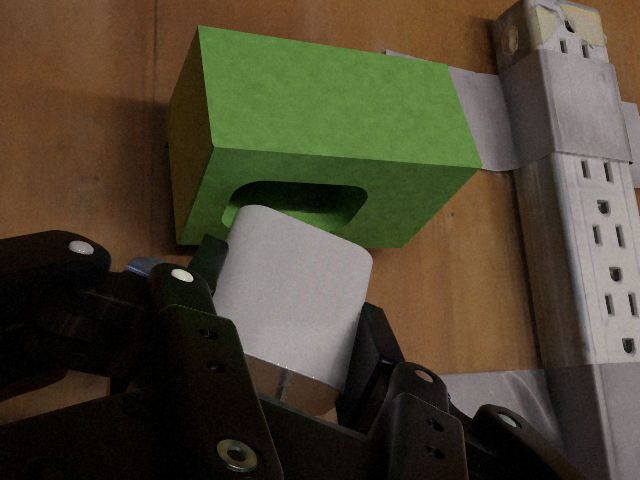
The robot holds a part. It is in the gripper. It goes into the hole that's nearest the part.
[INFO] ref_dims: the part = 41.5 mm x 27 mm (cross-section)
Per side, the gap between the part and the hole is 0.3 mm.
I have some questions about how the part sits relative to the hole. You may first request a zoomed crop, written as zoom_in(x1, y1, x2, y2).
zoom_in(90, 130, 410, 450)
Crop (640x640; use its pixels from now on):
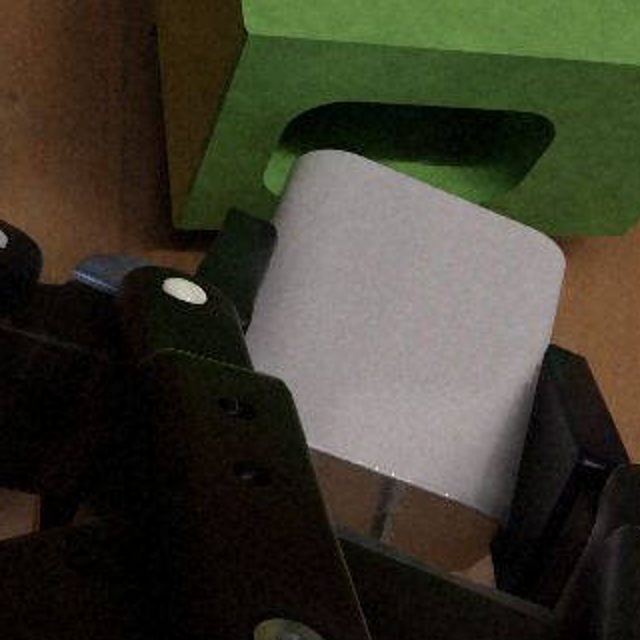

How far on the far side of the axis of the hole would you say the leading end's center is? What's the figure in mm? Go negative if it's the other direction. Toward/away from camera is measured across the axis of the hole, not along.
-1

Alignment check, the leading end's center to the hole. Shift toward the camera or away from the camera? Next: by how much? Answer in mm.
Away, 1 mm

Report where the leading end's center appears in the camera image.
(416, 238)

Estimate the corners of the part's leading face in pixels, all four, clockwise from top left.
(308, 132), (585, 249), (509, 328), (261, 227)

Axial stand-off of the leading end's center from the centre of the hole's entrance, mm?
14 mm

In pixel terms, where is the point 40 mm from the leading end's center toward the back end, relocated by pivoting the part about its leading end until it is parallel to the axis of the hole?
(466, 508)

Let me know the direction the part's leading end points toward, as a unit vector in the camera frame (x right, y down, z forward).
[0.22, -0.79, 0.57]

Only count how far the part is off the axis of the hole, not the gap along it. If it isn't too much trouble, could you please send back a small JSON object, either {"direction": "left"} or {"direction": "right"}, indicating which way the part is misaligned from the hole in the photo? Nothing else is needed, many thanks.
{"direction": "left"}

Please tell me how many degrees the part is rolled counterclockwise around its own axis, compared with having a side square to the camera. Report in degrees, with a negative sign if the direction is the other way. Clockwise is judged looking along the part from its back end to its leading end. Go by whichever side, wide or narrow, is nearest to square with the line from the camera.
-11

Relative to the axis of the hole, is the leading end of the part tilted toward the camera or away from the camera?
Away

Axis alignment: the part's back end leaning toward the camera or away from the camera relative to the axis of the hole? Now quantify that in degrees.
Toward, 10°

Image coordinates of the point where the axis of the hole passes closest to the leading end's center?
(426, 239)

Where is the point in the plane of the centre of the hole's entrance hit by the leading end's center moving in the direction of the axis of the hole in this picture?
(401, 156)

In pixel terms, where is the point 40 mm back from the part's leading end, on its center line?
(341, 491)

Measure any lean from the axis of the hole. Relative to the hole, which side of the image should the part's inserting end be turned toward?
Left

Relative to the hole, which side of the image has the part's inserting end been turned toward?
Right
